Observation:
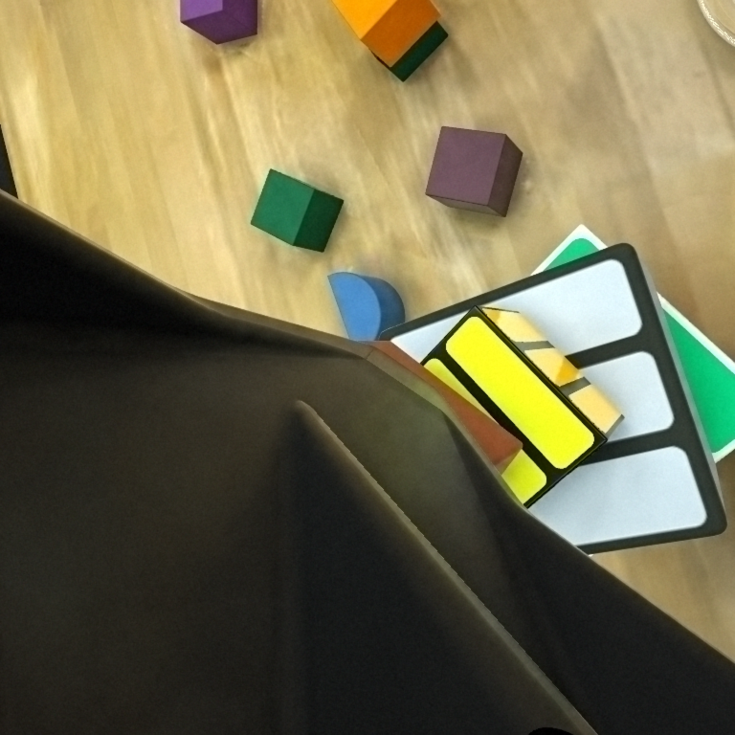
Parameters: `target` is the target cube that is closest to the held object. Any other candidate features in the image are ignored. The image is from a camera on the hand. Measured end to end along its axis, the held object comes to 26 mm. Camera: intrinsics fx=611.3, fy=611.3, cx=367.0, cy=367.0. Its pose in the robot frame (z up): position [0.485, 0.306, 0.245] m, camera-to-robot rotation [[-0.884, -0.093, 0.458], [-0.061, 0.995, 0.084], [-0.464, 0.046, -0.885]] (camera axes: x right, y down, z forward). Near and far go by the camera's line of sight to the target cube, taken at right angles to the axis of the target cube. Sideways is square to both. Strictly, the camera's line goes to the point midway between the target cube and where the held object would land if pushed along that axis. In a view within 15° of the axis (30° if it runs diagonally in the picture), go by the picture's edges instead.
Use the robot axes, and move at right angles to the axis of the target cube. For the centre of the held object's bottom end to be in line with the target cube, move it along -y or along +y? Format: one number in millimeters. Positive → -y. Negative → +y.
4

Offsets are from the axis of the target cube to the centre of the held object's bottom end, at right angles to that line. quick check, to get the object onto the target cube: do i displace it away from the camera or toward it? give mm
toward the camera, 8 mm

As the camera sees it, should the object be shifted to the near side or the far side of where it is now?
the near side

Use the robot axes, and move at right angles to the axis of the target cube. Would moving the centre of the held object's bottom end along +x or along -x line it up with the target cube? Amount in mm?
7 mm -x

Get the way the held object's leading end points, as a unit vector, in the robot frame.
[0.02, 0.02, -1.00]
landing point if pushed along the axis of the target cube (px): [429, 446]
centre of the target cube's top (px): [473, 430]

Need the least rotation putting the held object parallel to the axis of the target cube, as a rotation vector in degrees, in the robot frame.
[-1, 1, 0]

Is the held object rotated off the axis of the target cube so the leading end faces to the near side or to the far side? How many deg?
1° to the far side

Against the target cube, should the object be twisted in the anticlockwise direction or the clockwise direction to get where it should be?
clockwise

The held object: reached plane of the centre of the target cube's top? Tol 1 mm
no
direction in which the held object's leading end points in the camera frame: [0.45, -0.03, 0.89]
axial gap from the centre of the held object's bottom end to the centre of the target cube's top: 9 mm
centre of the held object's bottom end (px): [408, 455]
